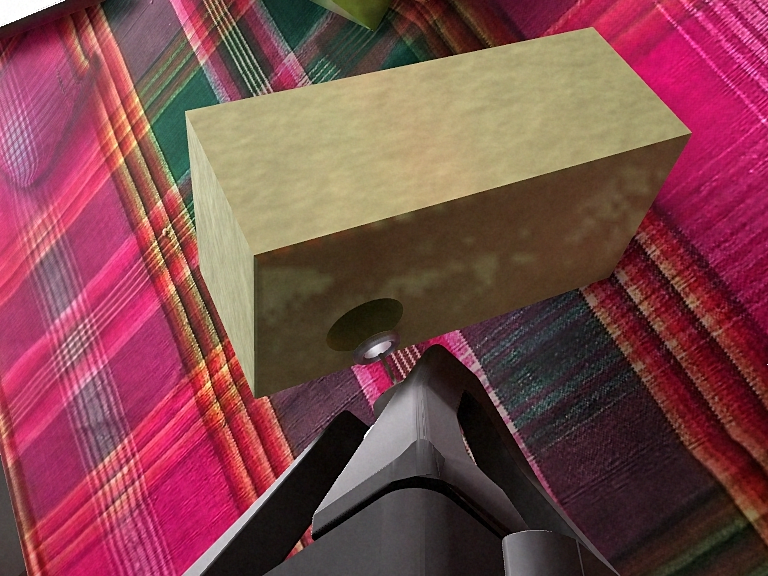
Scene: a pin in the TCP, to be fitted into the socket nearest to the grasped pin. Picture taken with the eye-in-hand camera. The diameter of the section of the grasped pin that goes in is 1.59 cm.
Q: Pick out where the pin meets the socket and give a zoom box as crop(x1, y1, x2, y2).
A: crop(310, 280, 470, 440)
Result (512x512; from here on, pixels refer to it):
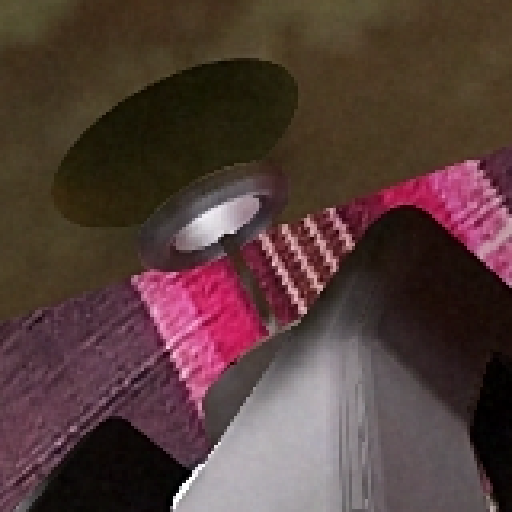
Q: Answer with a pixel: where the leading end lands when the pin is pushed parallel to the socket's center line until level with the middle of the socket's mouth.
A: (199, 191)
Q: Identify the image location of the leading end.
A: (203, 198)
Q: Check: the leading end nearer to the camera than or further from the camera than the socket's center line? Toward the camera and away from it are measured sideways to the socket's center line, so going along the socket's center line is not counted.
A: further
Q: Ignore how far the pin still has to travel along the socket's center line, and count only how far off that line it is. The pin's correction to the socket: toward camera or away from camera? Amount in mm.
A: Toward camera, 8 mm.
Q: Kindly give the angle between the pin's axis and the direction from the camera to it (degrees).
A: 70°
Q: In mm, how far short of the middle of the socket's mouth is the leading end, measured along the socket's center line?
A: 1 mm
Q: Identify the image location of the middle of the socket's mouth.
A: (176, 145)
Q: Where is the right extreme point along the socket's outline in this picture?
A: (295, 81)
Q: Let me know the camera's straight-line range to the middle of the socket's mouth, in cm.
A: 18.3 cm
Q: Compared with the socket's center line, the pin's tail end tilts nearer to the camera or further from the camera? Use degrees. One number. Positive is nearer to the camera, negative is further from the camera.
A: -7
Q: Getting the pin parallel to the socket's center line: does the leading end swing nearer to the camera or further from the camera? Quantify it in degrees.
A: further, 7°
